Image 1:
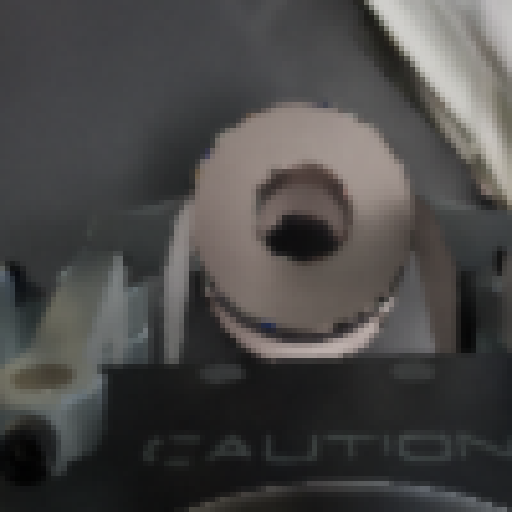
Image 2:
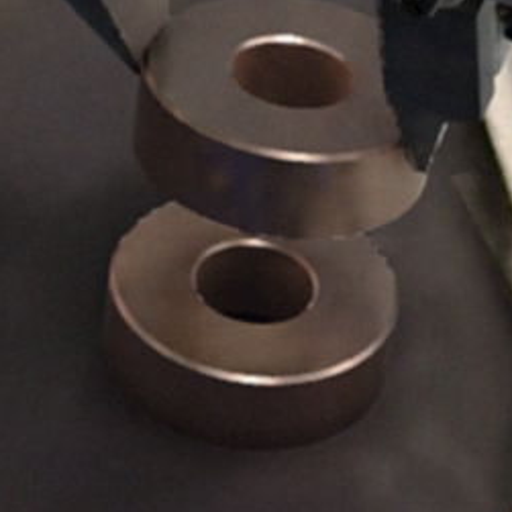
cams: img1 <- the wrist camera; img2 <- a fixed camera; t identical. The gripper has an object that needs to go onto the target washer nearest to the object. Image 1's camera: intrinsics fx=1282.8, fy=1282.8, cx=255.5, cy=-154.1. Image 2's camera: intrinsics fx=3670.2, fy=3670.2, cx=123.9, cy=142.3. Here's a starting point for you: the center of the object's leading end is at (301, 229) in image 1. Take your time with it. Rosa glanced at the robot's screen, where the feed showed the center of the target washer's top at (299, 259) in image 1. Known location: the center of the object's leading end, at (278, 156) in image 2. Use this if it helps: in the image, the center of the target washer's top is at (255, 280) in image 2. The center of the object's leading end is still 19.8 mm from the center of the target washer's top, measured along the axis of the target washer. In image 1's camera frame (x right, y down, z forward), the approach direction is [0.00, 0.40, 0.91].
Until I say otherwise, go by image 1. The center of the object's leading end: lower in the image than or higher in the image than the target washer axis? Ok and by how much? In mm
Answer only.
higher, 3.1 mm

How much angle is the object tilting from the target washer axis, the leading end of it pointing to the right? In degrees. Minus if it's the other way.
1

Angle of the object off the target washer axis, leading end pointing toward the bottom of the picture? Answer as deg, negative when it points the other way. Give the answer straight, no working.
5
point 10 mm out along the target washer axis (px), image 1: (301, 253)
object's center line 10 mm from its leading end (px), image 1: (301, 216)
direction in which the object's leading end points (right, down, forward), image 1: [0.02, 0.49, 0.87]
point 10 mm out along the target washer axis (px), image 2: (263, 225)
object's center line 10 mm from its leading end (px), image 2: (289, 94)
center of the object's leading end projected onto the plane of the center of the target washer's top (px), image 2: (262, 267)
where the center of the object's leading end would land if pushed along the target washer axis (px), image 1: (298, 242)

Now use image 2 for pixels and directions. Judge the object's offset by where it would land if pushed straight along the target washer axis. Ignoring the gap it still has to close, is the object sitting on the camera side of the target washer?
No

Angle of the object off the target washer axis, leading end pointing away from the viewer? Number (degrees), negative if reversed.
-5

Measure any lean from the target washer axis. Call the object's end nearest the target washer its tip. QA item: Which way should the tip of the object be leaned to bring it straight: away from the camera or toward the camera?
The tip should be leaned 5° away from the camera.
